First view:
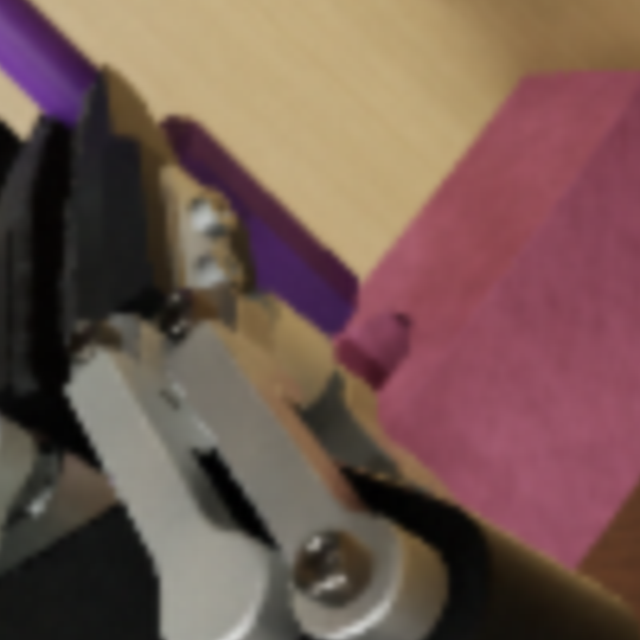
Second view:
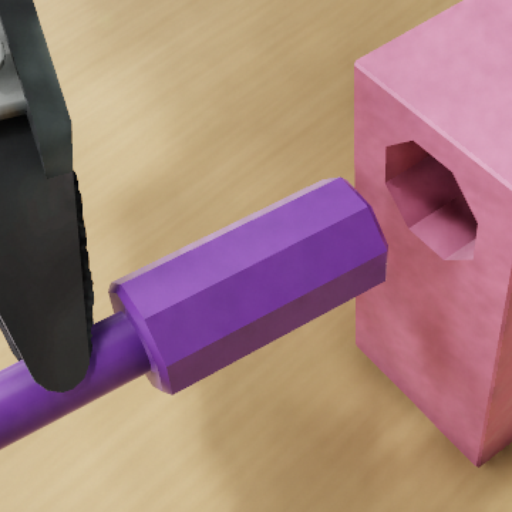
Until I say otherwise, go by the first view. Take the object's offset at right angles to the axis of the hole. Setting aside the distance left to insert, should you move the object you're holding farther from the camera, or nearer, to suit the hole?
Farther
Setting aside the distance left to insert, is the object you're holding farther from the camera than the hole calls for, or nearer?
Nearer
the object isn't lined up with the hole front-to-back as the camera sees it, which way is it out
forward, toward the camera
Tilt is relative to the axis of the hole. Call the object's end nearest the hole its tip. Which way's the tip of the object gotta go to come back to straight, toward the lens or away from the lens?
Toward
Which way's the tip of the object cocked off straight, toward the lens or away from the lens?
Away
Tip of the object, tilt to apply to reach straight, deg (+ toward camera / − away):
5°
